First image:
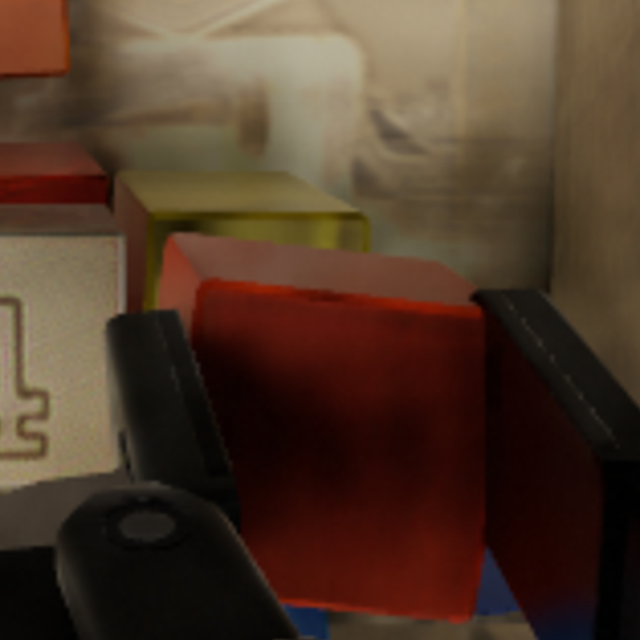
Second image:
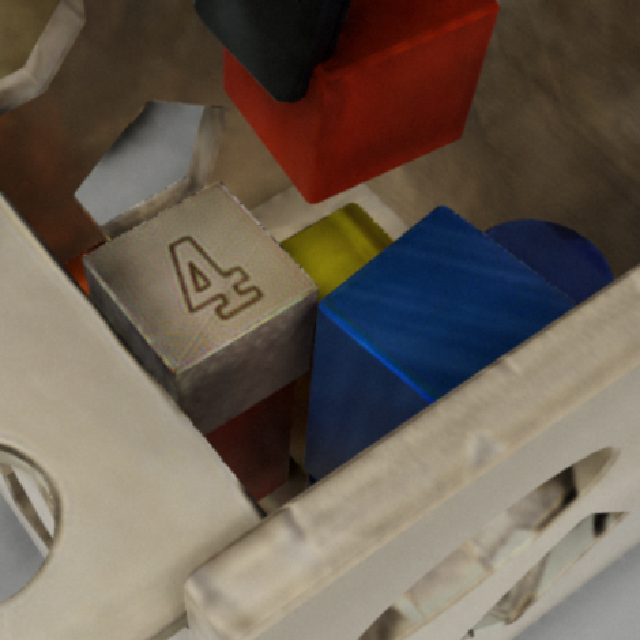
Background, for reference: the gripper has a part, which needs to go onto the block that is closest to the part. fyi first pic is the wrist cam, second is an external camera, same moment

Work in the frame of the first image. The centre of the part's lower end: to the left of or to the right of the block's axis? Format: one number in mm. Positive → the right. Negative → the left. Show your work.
Leading end at x=287, y=382, block at x=256, y=323
Gap along the axis ≈ 44.5 mm
Pushed straight on, it lands at x=228, y=310
Its miss has a component of 28.1 px to the left
Scale that way ≈ 7.98 px/mm
Offset = 28.1 / 7.98 = 3.5 mm
=> -3.5

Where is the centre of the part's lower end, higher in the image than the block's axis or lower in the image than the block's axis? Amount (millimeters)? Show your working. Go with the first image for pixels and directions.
Leading end at x=287, y=382, block at x=256, y=323
Gap along the axis ≈ 44.5 mm
Pushed straight on, it lands at x=228, y=310
Its miss has a component of 12.6 px toward the top of the picture
Scale that way ≈ 7.89 px/mm
Offset = 12.6 / 7.89 = 1.6 mm
=> Higher, 1.6 mm

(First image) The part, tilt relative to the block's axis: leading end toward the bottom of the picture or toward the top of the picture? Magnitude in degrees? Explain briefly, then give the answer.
Leading end at x=287, y=382
20 mm back along its center line: x=323, y=435
If it were straight, that would be at x=323, y=426
The difference has a component of 8.5 px toward the bottom of the picture
At about 10.72 px/mm, that's 8.5 / 10.72 = 0.8 mm
Its tail end leans asin(0.8 / 20) = 2° that way, so its leading end points toward the top of the picture
=> Up, 2°

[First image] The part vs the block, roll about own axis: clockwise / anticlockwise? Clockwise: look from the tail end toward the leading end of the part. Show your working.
Across its leading end, its midline runs from x=148, y=367 to x=426, y=397
Matched to the block, that would run from x=146, y=381 to x=427, y=383
So it's rolled about 6° clockwise
=> Clockwise

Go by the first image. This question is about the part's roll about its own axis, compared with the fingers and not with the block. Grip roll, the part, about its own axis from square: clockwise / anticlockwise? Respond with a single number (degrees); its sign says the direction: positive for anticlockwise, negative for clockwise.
-10
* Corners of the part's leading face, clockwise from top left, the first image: x=166, y=229, x=447, y=260, x=405, y=531, x=130, y=501
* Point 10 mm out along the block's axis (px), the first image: x=269, y=337
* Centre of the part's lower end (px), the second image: x=340, y=113
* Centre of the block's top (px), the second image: x=342, y=273
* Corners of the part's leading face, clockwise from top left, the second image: x=220, y=88, x=367, y=27, x=464, y=139, x=309, y=209
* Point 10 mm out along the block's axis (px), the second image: x=346, y=241
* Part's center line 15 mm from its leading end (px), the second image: x=350, y=43
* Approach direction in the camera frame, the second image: [0.05, 0.50, 0.87]
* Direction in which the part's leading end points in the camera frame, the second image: [0.03, 0.47, 0.88]
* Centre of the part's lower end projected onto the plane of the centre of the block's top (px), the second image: x=323, y=276

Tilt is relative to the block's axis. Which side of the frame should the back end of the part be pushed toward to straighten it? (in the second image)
Left

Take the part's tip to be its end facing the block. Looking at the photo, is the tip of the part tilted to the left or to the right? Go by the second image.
To the left.

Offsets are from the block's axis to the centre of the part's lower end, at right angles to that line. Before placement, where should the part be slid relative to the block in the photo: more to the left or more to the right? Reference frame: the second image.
It should be slid more to the right.
